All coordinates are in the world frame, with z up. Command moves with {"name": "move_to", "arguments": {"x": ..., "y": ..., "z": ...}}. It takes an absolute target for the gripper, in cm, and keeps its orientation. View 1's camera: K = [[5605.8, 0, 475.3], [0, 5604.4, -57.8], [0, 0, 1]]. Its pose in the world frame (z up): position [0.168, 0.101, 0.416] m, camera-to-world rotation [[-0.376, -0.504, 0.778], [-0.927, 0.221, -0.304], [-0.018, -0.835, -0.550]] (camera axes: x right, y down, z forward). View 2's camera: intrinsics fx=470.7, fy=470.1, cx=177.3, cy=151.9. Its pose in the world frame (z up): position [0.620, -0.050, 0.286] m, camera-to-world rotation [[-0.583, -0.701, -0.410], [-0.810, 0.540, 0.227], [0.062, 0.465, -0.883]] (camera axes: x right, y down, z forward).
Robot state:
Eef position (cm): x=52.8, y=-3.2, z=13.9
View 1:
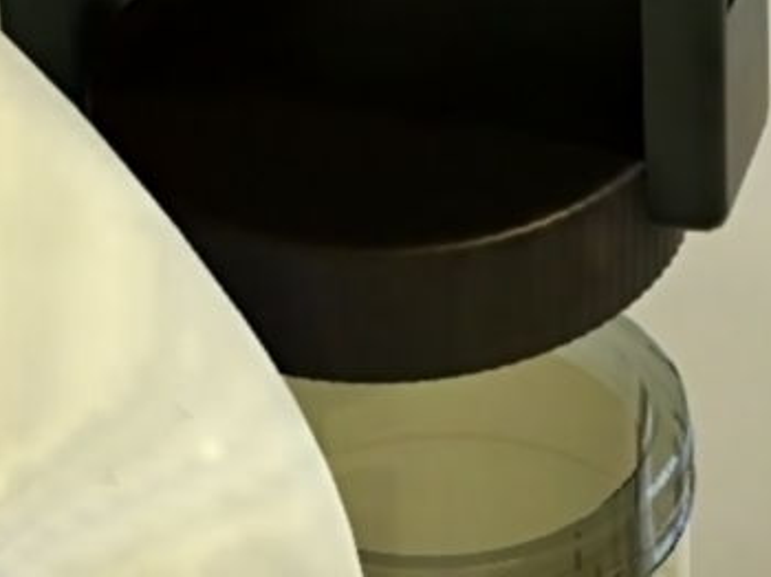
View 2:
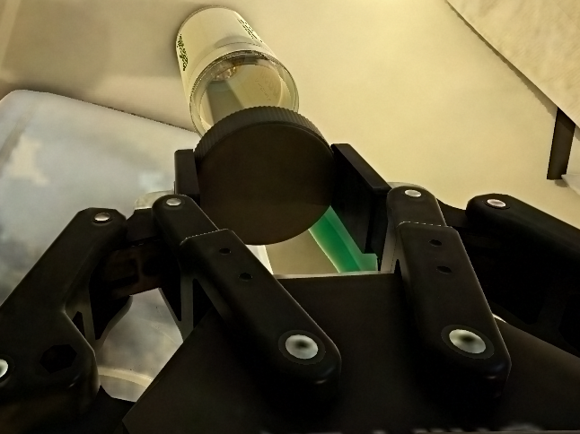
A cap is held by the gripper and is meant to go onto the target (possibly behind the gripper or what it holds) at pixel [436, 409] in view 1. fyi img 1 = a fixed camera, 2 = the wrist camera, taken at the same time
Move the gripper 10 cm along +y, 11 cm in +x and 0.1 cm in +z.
{"name": "move_to", "arguments": {"x": 63.8, "y": 6.8, "z": 14.0}}
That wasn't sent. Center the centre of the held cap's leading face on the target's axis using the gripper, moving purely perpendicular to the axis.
{"name": "move_to", "arguments": {"x": 53.7, "y": -3.9, "z": 13.9}}
